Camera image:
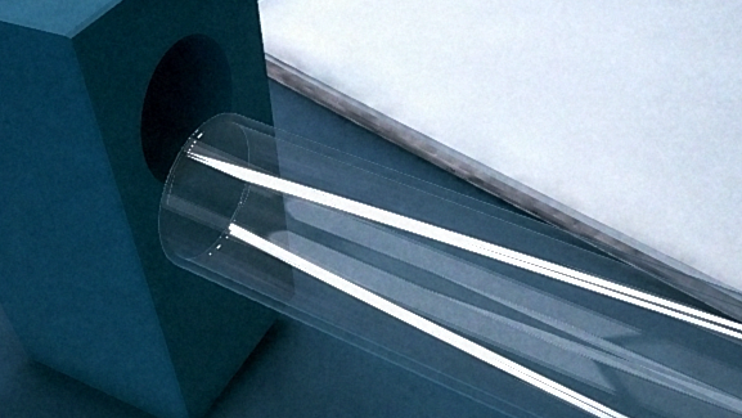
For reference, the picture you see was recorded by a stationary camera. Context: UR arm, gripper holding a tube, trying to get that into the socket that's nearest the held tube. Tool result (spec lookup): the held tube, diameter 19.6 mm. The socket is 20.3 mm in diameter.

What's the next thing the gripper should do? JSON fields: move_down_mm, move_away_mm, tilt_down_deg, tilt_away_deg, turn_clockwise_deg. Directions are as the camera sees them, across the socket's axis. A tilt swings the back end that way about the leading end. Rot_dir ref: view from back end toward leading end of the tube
{"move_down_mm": -8.8, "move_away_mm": 6.6, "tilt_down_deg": -4, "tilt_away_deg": -2, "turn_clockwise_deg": 0}
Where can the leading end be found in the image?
(207, 190)
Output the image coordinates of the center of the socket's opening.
(189, 112)
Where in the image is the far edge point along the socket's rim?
(227, 126)
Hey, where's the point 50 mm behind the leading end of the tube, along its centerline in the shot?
(620, 357)
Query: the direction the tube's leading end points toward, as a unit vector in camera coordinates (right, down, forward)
[-0.85, -0.37, 0.37]
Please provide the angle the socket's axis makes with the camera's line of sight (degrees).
56°
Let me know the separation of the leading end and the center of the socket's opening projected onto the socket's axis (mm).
9.8 mm
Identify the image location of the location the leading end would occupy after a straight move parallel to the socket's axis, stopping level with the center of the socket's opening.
(143, 170)
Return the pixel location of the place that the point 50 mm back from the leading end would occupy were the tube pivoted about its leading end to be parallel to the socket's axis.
(634, 322)
